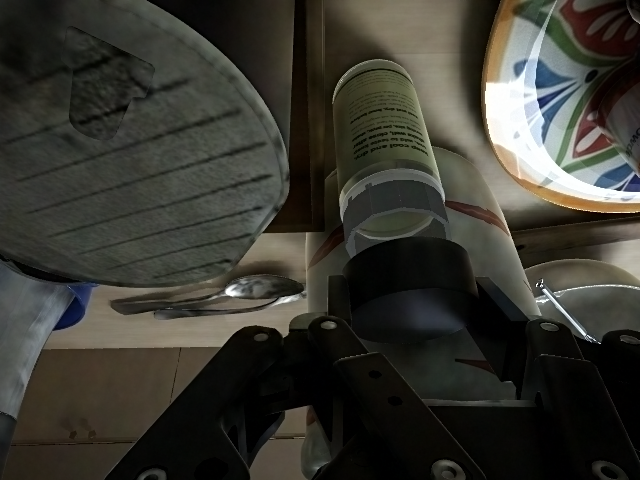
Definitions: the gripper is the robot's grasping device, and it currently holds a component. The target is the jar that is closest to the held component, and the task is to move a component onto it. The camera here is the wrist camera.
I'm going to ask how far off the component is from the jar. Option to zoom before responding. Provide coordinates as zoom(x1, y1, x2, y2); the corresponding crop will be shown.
zoom(310, 150, 520, 360)
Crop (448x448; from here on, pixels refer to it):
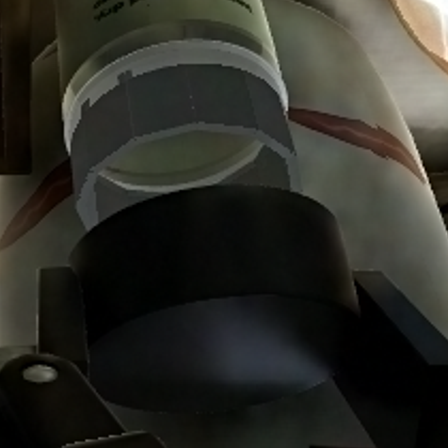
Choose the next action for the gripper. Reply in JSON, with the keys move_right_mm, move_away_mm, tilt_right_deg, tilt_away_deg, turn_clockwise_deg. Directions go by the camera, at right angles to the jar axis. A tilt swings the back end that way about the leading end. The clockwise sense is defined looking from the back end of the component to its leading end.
{"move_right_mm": -0.1, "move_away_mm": 2.5, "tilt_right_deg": 0, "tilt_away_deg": -4, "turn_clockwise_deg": 0}
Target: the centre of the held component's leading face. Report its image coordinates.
(200, 261)
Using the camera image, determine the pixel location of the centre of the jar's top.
(189, 200)
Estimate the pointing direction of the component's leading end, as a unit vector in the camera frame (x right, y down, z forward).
[-0.03, -0.82, 0.57]
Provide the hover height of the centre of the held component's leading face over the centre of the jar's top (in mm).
16.1 mm
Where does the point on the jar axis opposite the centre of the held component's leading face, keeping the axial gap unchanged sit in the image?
(201, 268)
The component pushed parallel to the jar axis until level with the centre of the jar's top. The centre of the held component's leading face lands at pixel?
(188, 192)
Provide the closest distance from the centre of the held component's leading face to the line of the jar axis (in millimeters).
2.5 mm
